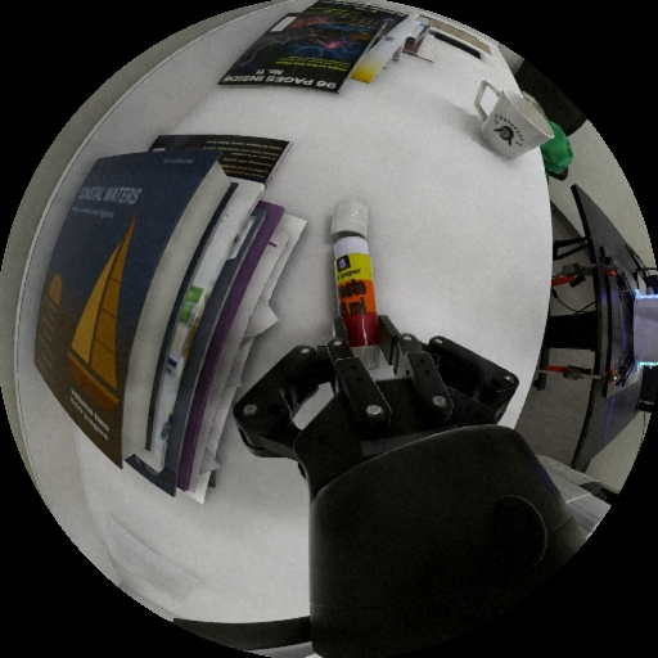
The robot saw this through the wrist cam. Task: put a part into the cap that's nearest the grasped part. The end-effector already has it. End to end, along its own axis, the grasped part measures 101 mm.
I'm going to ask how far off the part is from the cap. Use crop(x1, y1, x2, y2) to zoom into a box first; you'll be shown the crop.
crop(240, 180, 440, 380)
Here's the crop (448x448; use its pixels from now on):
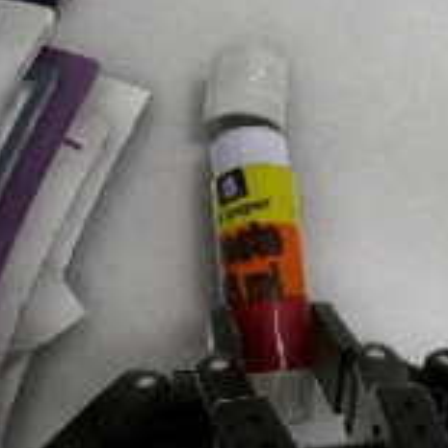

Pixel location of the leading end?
[247, 139]

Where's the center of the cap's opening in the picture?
[243, 129]

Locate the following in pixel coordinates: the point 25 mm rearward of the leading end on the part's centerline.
[255, 203]

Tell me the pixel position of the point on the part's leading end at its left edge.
[214, 142]

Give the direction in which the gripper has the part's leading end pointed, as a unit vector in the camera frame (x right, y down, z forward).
[-0.08, -0.99, 0.07]

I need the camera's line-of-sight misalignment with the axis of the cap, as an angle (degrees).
66 degrees

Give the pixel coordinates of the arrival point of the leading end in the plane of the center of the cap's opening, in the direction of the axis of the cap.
[248, 130]

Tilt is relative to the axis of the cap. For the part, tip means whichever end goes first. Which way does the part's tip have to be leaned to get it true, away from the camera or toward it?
Toward

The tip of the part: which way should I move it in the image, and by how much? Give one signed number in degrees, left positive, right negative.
-10°

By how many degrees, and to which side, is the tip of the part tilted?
10° to the left

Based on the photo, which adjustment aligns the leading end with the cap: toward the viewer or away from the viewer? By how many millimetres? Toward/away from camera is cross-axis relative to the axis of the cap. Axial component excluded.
Can't tell exactly from this view: probably between 8.0 mm toward and 4.0 mm away. I'd look again from closer, or from another side.
